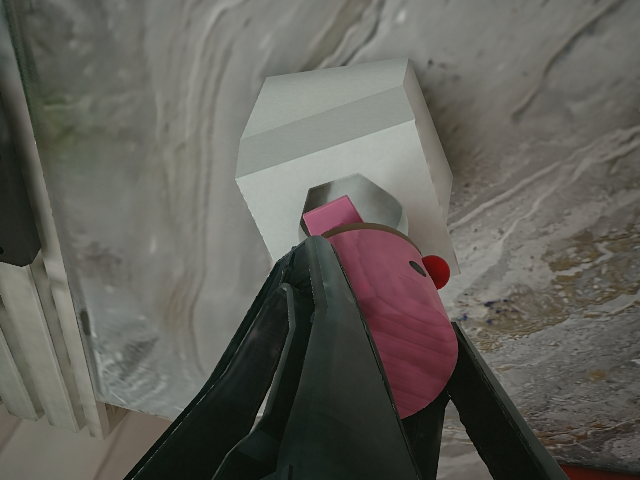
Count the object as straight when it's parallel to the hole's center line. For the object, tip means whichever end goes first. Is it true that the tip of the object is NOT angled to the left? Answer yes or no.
no
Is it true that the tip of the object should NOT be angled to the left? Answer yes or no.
yes
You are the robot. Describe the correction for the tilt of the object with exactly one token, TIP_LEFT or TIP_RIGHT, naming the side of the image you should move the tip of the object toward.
TIP_RIGHT
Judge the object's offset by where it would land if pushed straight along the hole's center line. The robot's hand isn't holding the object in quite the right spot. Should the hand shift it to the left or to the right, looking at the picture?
It should shift it to the right.
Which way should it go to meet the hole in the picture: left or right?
Right
